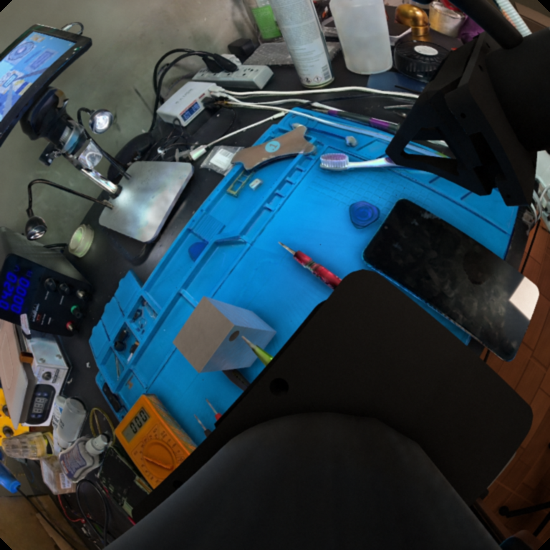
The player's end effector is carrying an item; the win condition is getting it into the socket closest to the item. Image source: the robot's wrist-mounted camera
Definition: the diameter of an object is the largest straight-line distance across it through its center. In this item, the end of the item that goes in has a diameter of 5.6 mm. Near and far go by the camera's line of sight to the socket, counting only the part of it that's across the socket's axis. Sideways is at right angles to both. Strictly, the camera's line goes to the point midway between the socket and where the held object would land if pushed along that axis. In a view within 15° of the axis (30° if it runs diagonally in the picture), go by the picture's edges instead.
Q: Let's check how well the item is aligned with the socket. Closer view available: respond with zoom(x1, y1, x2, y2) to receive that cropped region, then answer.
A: zoom(200, 300, 300, 400)
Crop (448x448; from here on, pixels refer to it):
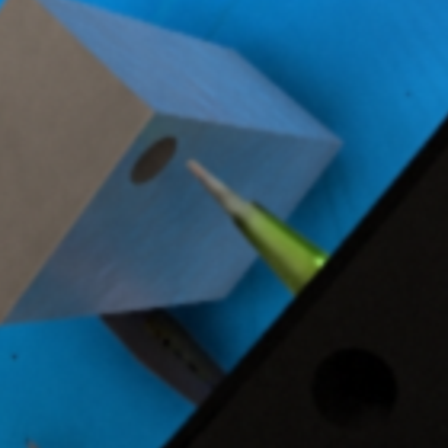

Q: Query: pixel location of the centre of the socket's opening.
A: x=154, y=160

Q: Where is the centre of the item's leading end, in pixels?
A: x=189, y=162

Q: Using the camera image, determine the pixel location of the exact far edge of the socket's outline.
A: x=163, y=169

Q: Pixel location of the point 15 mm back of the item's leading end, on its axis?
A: x=263, y=232

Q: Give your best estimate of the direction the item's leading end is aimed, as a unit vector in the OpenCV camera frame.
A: [-0.72, -0.55, 0.42]

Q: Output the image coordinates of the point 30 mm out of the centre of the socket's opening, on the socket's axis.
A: x=309, y=302

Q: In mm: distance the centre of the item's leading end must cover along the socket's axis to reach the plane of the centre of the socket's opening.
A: 3.0 mm

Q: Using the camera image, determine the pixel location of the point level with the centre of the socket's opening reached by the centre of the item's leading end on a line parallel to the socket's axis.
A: x=174, y=149

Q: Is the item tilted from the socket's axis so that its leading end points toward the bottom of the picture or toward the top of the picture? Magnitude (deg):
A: 1° up

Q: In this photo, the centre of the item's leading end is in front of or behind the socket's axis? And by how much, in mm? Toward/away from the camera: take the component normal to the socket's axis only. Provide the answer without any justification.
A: 2.5 mm behind

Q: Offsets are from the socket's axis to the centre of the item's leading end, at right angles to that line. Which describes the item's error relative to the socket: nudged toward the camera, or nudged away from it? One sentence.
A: It's nudged away from the camera.
